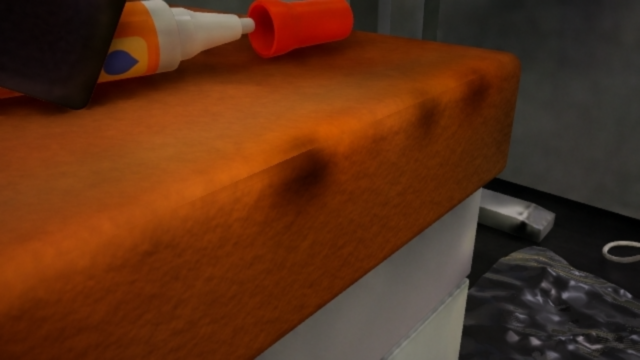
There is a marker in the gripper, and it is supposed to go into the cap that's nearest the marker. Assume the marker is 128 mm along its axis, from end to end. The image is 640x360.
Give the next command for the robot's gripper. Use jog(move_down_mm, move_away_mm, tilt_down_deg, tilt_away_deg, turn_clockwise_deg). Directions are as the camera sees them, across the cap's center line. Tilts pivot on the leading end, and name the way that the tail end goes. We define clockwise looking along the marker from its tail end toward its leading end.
jog(1.5, 0.4, 0, 1, 0)

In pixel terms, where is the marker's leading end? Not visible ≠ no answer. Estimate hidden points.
(253, 24)

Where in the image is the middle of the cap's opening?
(261, 29)

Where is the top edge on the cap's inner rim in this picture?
(257, 4)

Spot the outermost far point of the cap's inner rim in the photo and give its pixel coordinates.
(249, 31)

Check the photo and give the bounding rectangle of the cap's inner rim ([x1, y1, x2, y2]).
[248, 4, 274, 54]

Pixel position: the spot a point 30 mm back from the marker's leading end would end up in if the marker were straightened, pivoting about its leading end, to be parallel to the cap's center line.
(140, 39)

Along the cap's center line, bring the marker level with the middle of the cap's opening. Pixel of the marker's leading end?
(261, 23)
